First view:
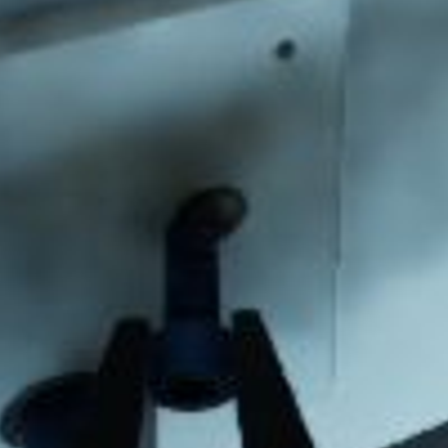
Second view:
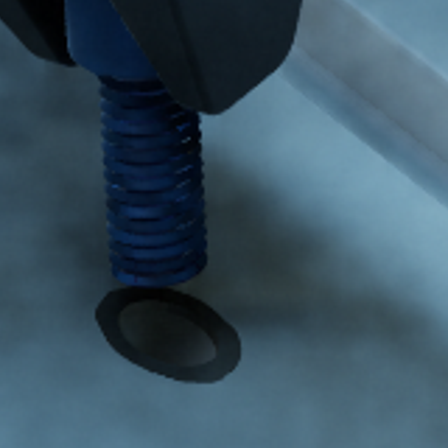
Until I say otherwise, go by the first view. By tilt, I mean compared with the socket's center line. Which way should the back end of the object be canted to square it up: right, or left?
It should be canted right.
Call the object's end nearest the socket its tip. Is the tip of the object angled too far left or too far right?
Too far right
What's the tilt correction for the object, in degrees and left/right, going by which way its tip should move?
20.8° left
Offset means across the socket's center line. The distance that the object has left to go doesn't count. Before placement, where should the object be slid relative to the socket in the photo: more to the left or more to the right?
It should be slid more to the right.
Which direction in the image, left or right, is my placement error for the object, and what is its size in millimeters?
Left, 4 mm
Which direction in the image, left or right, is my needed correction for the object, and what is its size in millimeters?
Right, 4 mm
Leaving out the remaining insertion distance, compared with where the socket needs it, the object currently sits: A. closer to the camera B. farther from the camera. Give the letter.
A
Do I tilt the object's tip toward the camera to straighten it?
No.
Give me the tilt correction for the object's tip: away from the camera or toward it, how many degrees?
Away from the camera, 2.1°
